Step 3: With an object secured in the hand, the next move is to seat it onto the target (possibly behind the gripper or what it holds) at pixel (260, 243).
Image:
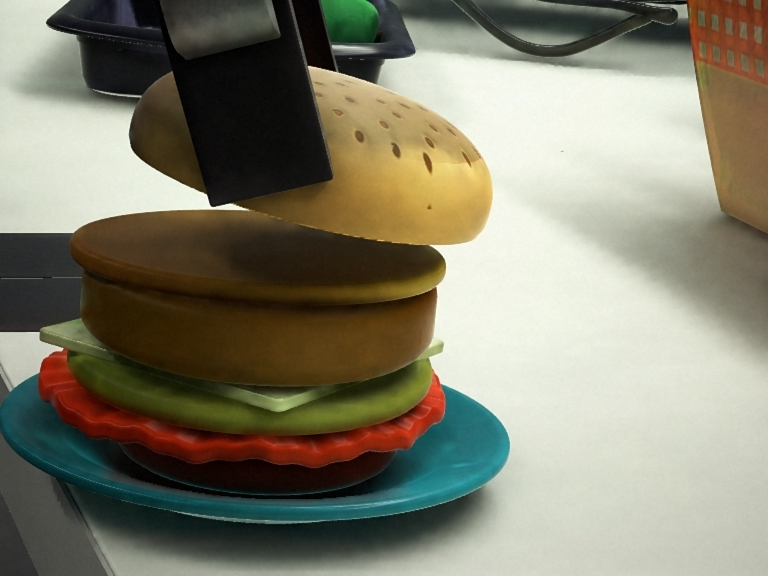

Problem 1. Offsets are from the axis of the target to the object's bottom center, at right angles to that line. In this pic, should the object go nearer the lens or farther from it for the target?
Farther

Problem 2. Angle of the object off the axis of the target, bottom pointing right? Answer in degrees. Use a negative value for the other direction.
-10.2

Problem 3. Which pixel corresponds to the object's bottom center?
(306, 189)

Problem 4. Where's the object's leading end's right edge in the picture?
(480, 233)

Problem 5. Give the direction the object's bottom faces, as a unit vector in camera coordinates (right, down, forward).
[-0.26, 0.94, 0.23]

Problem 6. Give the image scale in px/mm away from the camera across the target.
1.2

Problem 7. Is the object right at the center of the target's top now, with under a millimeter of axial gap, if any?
No

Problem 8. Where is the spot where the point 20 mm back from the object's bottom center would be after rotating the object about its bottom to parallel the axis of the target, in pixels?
(313, 83)

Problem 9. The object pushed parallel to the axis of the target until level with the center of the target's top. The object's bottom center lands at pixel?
(301, 251)
